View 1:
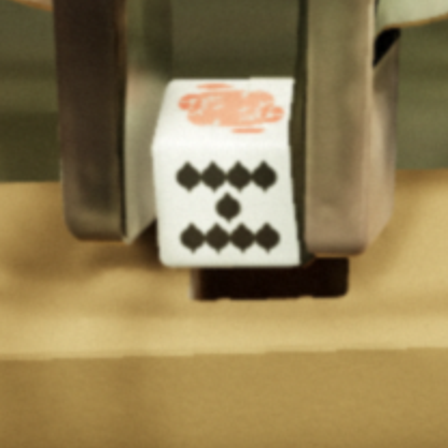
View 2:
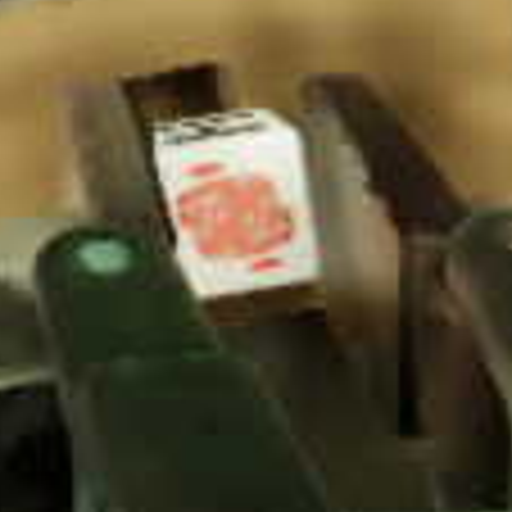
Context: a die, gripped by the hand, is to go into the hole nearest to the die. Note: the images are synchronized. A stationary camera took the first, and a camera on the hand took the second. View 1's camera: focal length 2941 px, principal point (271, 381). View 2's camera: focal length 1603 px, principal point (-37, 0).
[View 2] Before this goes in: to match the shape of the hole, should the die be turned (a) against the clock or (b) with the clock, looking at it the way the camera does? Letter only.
a
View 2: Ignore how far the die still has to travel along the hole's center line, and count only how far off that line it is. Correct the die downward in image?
No
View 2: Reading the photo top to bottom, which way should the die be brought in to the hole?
Toward the top
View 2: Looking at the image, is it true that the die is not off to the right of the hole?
No
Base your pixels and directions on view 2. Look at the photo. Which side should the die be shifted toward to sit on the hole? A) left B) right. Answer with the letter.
A
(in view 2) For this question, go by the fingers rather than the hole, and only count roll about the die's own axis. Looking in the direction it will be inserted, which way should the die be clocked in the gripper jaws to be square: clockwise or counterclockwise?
Clockwise
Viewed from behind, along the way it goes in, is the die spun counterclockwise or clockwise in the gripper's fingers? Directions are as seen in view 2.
counterclockwise
